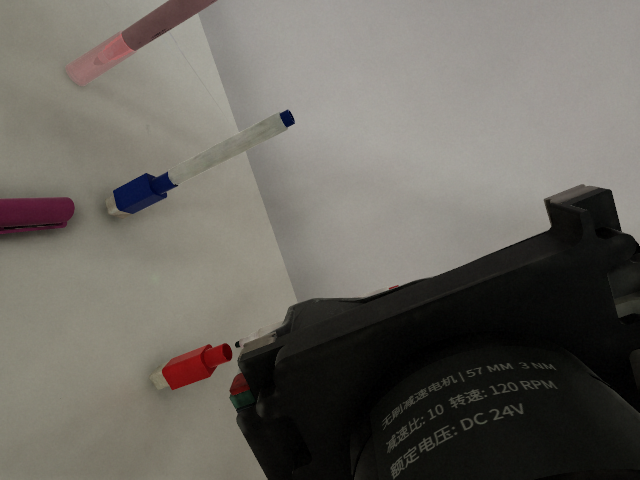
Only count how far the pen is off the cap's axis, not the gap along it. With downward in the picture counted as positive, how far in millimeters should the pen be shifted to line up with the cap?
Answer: +2 mm

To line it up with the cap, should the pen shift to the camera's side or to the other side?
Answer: the camera's side

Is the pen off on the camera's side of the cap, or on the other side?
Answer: the other side

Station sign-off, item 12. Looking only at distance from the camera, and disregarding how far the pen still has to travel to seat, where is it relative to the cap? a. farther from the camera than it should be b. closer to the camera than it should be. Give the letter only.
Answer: a
